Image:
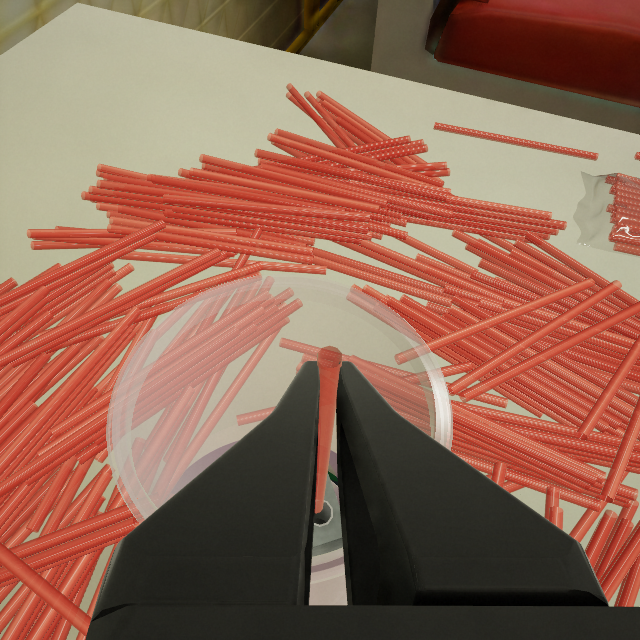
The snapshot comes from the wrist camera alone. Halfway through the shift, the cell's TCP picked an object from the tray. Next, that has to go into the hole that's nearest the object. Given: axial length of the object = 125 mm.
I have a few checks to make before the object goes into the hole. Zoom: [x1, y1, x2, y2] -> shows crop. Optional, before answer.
[260, 450, 360, 550]
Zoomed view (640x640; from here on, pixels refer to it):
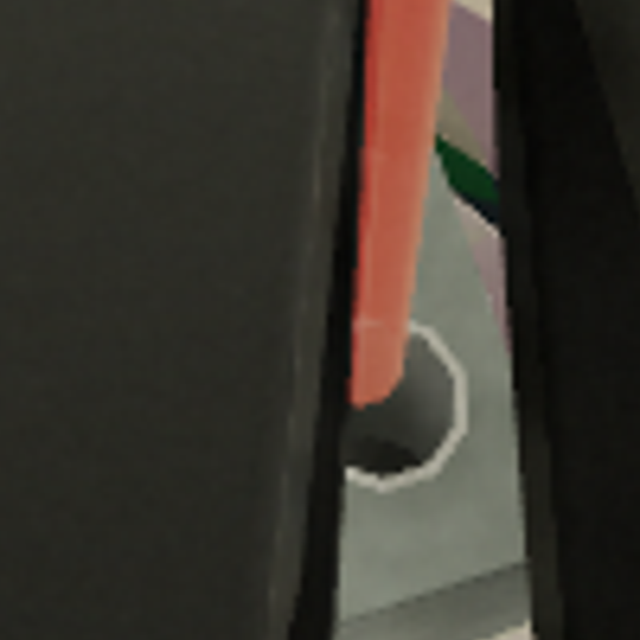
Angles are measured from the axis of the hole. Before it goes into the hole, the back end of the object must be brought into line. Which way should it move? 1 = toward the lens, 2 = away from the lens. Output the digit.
2
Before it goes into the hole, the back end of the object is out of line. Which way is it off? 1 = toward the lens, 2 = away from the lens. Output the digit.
1
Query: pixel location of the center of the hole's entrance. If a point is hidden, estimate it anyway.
[382, 400]
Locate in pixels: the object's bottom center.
[359, 360]
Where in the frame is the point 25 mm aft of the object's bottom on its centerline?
[369, 246]
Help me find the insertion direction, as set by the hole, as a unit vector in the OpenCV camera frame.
[-0.04, 0.61, 0.79]
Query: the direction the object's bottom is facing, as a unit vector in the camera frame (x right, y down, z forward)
[-0.03, 0.53, 0.85]
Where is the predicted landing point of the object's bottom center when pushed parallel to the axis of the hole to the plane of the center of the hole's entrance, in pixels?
[355, 402]
